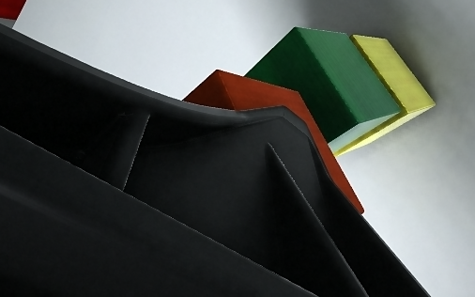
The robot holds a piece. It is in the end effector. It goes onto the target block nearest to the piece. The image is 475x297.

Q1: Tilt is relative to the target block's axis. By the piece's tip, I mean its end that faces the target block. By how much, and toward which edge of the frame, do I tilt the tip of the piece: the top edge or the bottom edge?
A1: 10° toward the top edge
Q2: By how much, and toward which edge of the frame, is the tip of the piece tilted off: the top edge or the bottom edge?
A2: 10° toward the bottom edge
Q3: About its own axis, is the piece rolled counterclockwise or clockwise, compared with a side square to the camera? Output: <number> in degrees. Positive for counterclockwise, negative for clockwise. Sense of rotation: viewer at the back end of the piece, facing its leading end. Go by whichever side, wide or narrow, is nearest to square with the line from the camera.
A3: 22
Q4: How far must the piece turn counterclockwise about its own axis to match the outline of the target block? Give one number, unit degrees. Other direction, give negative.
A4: -1
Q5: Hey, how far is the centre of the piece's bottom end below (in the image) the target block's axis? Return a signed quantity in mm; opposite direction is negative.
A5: 29
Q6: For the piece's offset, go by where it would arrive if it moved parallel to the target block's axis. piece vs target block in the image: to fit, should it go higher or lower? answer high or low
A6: high
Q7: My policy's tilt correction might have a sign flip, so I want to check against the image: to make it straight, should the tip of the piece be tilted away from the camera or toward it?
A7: The tip should be tilted toward the camera.
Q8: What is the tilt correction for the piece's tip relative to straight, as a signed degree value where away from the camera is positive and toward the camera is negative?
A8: -7°
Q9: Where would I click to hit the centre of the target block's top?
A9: (284, 103)
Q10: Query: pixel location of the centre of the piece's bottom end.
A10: (279, 176)
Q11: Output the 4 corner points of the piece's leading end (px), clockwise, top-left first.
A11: (217, 151), (298, 90), (366, 211), (260, 264)
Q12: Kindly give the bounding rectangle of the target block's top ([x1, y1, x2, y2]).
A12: [229, 24, 359, 177]
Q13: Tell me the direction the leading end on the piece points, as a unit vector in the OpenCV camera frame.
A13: [0.63, 0.18, 0.76]
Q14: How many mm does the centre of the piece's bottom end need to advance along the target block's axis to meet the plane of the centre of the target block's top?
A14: 18 mm
